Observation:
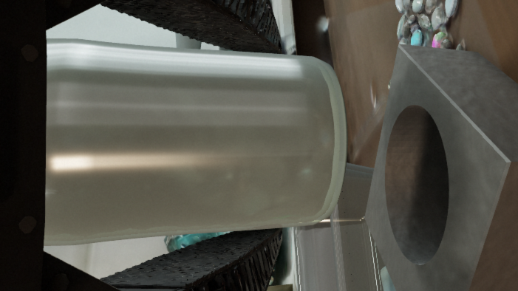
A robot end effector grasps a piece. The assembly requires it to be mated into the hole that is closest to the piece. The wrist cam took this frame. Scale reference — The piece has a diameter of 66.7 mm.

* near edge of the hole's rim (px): (448, 186)
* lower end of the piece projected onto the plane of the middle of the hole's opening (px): (405, 140)
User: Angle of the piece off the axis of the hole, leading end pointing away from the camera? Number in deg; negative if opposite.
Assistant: 1
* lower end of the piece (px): (327, 140)
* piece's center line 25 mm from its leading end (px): (261, 140)
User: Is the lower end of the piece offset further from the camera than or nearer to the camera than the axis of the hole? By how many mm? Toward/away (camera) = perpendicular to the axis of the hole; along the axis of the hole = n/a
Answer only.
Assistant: 7.0 mm further
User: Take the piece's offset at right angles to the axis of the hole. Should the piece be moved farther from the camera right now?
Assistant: No
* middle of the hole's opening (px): (412, 183)
